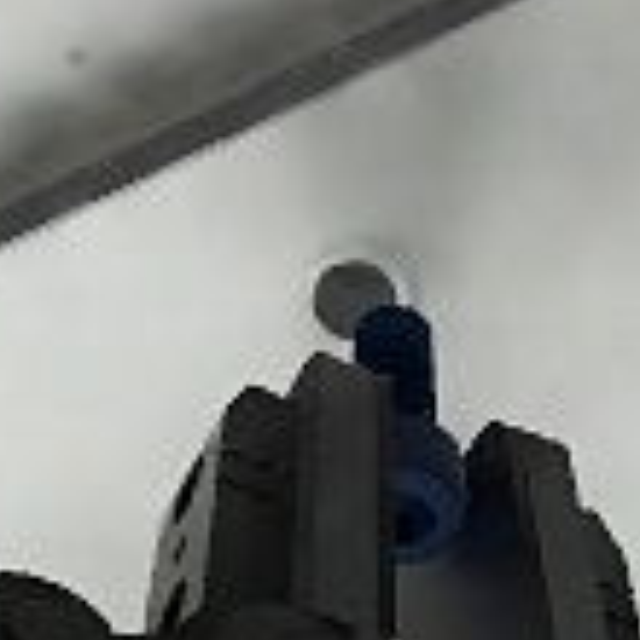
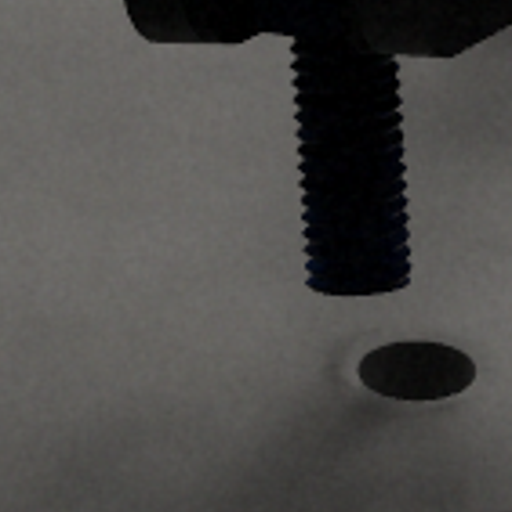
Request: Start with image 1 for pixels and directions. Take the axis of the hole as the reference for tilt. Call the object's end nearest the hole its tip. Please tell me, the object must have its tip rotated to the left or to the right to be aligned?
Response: To the right.

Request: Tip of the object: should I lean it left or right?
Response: Right.

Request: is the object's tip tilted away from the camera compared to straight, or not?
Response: no

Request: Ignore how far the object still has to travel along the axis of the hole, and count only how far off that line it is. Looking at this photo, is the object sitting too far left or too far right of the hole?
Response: It's sitting too far right.

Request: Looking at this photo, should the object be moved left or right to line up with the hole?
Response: It should be moved left.
